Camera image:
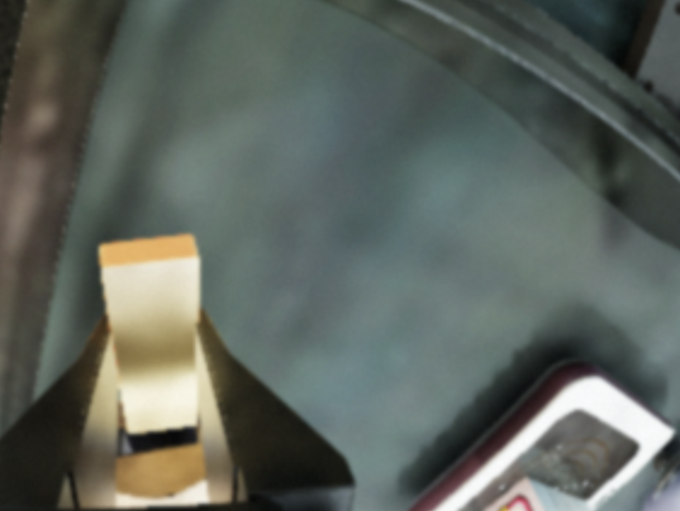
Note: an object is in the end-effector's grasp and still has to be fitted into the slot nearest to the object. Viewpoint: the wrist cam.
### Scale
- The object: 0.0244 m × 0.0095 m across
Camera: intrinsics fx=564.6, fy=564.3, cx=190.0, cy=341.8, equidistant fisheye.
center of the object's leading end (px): [161, 418]
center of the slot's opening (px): [159, 435]
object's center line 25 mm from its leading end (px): [157, 374]
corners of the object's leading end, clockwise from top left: [125, 412], [193, 403], [197, 425], [127, 434]
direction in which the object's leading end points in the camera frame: [0.00, 0.66, 0.75]
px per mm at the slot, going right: 2.8
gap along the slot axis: 4 mm
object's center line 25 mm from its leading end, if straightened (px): [143, 366]
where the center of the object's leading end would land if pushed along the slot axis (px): [163, 427]

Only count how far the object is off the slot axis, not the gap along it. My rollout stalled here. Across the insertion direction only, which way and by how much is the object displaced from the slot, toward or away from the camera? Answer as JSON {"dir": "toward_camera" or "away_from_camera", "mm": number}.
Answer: {"dir": "away_from_camera", "mm": 3}

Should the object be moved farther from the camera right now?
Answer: No

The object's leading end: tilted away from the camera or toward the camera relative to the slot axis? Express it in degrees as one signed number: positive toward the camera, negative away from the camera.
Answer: -12

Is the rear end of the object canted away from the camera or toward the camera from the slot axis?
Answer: toward

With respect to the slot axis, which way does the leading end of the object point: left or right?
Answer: left

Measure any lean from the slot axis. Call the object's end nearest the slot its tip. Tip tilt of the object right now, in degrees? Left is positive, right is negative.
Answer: +8°

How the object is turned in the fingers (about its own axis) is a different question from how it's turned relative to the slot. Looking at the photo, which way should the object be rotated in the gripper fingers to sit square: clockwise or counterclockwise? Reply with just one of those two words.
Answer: clockwise

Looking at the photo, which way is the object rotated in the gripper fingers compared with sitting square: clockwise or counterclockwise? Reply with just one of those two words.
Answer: counterclockwise
